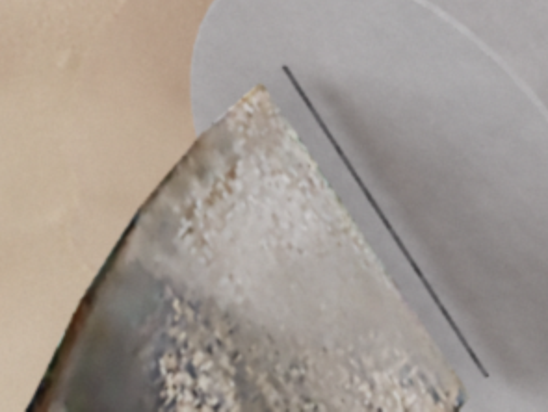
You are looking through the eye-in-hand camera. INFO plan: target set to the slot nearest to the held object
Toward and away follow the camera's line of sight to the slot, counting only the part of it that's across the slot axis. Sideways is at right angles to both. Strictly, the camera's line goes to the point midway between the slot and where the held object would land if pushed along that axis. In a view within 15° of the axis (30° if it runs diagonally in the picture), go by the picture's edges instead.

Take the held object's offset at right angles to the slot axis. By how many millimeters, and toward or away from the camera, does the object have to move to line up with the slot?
3 mm away from the camera.
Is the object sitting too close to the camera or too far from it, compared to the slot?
Too close
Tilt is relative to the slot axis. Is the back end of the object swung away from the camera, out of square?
No
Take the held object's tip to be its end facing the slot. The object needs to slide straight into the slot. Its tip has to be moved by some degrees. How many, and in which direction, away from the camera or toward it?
15 degrees, toward the camera.
